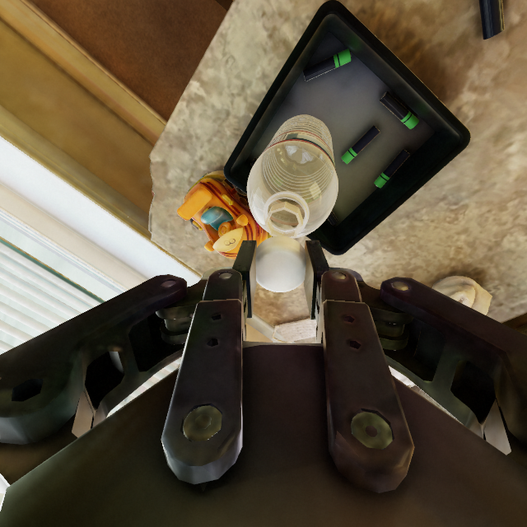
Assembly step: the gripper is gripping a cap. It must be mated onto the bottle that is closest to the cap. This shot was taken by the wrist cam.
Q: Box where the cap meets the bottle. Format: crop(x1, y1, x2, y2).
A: crop(210, 170, 340, 300)
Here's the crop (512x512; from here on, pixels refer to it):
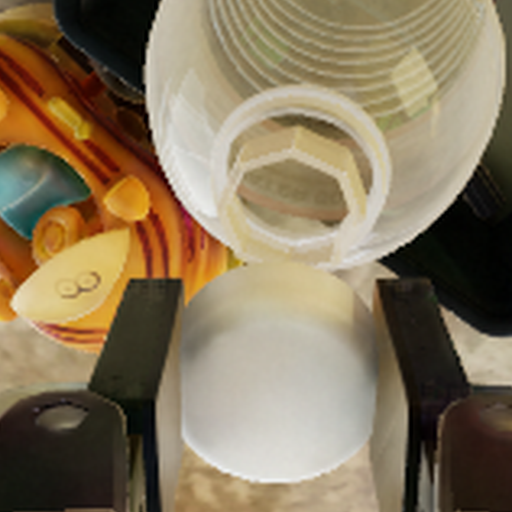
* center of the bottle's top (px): x=288, y=216
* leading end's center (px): x=275, y=354
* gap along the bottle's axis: 27.5 mm
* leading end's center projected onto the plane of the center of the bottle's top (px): x=298, y=248
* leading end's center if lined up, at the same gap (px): x=264, y=319
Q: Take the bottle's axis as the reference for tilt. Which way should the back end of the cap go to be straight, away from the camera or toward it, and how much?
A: Away from the camera, 5 degrees.
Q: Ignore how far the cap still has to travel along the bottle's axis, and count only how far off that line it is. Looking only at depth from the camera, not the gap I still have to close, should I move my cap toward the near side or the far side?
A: Toward the near side.
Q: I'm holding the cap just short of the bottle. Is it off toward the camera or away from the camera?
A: It's off away from the camera.
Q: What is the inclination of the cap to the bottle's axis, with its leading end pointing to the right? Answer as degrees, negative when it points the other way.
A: -7
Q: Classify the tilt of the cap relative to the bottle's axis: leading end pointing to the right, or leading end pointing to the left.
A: left
